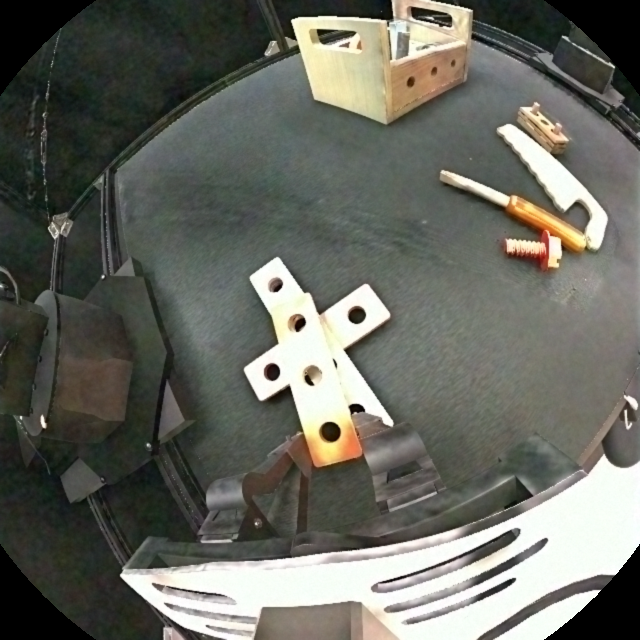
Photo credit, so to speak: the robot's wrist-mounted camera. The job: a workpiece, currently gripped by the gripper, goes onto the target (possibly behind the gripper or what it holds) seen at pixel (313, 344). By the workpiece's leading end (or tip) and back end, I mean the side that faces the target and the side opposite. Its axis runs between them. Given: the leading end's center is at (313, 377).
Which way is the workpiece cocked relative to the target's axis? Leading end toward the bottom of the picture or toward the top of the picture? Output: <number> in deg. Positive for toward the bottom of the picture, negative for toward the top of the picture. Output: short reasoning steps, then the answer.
Leading end at (313, 377)
10 mm back along its center line: (309, 374)
If it were straight, that would be at (309, 376)
The difference has a component of 1.1 px toward the top of the picture
At about 1.69 px/mm, that's 1.1 / 1.69 = 0.7 mm
Its back end leans asin(0.7 / 10) = 4° that way, so its leading end points toward the bottom of the picture
Answer: 4
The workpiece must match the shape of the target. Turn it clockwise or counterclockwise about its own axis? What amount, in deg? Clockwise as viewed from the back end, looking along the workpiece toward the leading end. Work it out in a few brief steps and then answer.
Across its leading end, its midline runs from (291, 302) to (340, 460)
Matched to the target, that would run from (274, 311) to (362, 451)
So it's rolled about 15° clockwise
Answer: Counterclockwise, 15 degrees
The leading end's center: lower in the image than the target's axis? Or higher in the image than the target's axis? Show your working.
Leading end at (313, 377), target at (313, 344)
Gap along the axis ≈ 7.8 mm
Pushed straight on, it lands at (316, 377)
Its miss has a component of 33.7 px toward the bottom of the picture
Scale that way ≈ 1.51 px/mm
Offset = 33.7 / 1.51 = 22.3 mm
Answer: Lower
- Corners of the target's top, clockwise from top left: (247, 277), (277, 255), (396, 425), (357, 450)
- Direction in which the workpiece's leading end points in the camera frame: [0.24, 0.32, 0.92]
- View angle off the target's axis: 17 degrees
